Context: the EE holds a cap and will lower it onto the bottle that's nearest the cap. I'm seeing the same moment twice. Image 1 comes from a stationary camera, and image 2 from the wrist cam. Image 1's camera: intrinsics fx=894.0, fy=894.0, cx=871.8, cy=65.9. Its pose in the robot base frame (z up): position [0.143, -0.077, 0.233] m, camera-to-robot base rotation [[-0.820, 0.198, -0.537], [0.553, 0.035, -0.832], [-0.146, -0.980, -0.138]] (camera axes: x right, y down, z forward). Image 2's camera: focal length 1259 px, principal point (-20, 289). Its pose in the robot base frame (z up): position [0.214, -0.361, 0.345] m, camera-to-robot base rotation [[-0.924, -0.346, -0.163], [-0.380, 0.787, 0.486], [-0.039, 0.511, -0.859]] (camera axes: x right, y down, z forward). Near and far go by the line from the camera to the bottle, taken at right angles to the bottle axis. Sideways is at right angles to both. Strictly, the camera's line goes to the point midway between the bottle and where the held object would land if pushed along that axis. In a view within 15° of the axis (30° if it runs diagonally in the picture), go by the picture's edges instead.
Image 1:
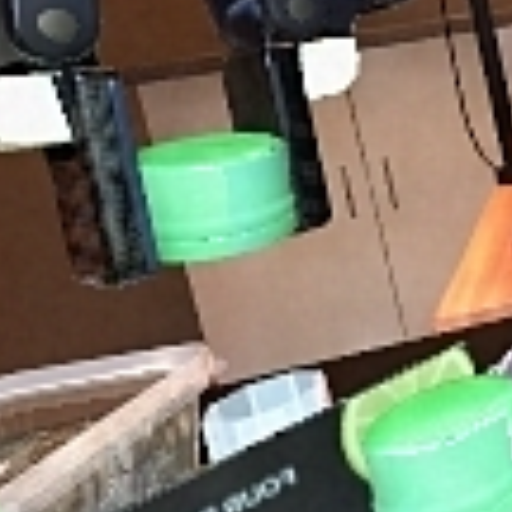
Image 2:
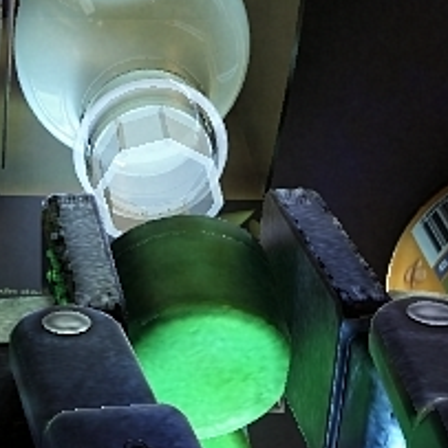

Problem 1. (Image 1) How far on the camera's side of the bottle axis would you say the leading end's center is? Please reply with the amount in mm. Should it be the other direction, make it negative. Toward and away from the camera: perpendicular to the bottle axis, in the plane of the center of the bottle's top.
-2.0
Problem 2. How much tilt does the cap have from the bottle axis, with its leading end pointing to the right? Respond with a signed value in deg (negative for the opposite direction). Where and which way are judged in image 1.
-6
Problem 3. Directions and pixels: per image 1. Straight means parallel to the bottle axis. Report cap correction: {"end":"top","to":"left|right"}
{"end":"top","to":"left"}
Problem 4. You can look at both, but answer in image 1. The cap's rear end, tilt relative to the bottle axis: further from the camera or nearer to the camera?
Nearer
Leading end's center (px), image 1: (217, 236)
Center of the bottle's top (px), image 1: (264, 396)
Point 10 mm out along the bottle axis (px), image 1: (252, 348)
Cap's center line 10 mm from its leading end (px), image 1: (211, 186)
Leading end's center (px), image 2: (177, 288)
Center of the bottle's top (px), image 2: (158, 196)
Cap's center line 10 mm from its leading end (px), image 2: (188, 337)
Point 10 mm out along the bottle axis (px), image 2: (164, 225)
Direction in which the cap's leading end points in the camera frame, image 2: [-0.02, -0.64, 0.77]
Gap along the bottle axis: 32.6 mm
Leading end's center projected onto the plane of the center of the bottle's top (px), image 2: (158, 184)
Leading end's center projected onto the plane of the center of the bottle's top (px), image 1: (258, 395)
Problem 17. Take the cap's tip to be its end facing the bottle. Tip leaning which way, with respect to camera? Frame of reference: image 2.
Toward the camera.
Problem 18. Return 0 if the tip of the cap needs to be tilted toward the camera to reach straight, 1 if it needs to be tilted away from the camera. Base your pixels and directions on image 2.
1
